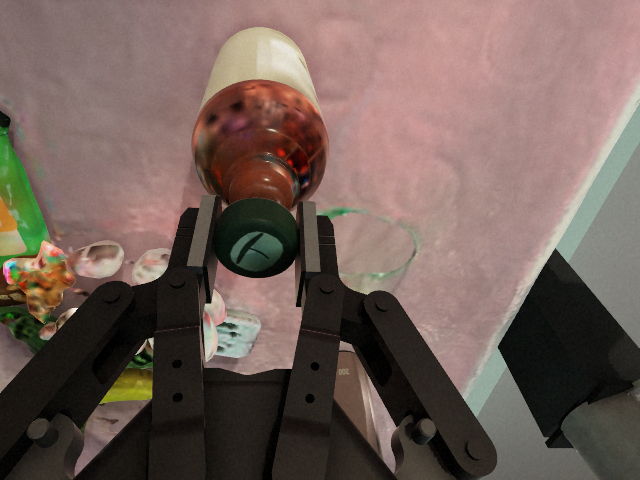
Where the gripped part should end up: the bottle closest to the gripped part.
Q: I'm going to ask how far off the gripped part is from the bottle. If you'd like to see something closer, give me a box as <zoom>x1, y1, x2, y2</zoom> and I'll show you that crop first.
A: <zoom>180, 160, 320, 300</zoom>
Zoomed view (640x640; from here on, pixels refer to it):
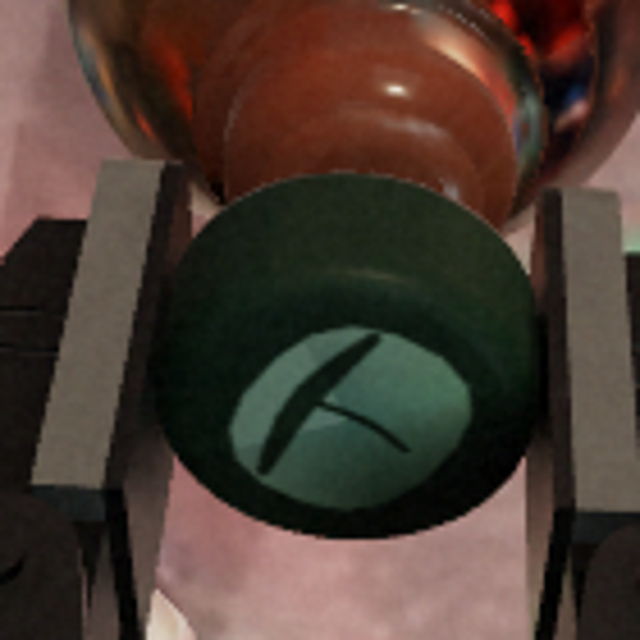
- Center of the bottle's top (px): (368, 213)
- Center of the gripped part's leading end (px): (359, 305)
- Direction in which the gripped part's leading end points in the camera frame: [-0.07, -0.63, 0.77]
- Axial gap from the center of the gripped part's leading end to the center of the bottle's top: 6.8 mm
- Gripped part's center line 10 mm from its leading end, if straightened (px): (356, 376)
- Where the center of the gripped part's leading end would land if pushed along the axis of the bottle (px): (361, 260)

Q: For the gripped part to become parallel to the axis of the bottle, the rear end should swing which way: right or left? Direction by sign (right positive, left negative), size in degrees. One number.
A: +1

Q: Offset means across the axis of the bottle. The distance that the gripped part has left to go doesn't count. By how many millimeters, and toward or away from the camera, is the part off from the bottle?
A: 5.1 mm away from the camera.

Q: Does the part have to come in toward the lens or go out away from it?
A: in
